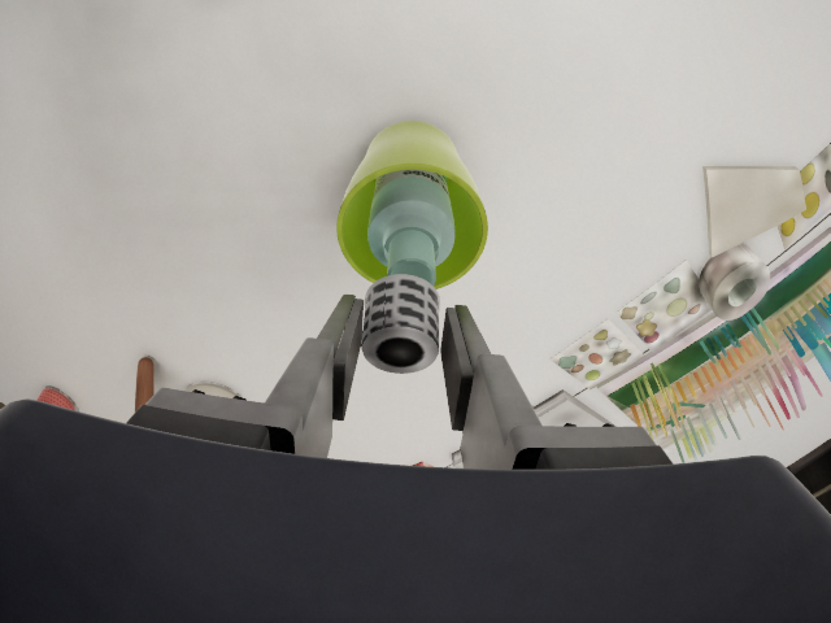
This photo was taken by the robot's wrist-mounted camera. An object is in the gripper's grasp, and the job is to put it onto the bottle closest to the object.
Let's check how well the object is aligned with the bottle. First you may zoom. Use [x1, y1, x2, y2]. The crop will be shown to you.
[290, 130, 490, 330]
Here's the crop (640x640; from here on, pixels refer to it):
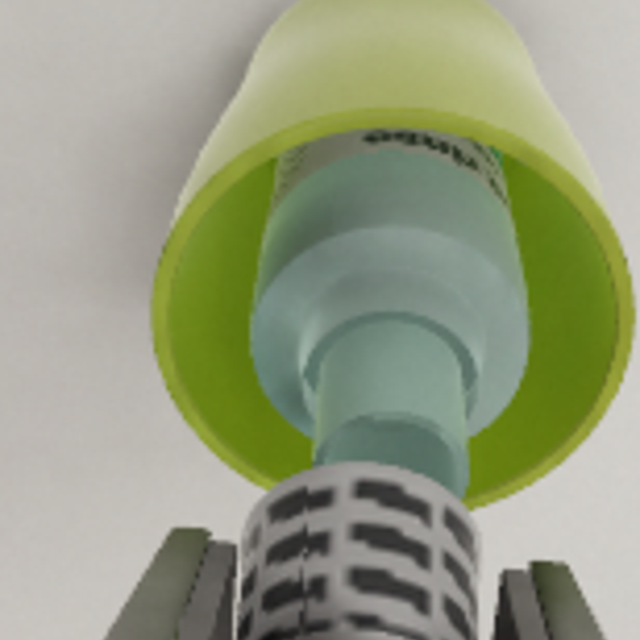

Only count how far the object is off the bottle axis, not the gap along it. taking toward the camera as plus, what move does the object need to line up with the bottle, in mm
-5 mm

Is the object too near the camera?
Yes

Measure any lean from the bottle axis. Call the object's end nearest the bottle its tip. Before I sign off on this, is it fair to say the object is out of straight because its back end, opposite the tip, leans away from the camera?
Yes

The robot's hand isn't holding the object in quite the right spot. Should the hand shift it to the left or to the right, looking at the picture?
It should shift it to the right.

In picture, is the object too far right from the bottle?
No

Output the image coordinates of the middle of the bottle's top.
[390, 475]

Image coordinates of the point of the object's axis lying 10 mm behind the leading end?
[357, 618]

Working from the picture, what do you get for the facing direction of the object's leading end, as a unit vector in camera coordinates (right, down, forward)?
[0.02, -0.72, 0.69]

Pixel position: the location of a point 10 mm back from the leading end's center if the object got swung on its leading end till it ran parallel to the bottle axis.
[359, 613]

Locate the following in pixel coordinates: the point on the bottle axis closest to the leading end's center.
[390, 585]

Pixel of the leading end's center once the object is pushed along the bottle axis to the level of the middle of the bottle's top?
[364, 443]
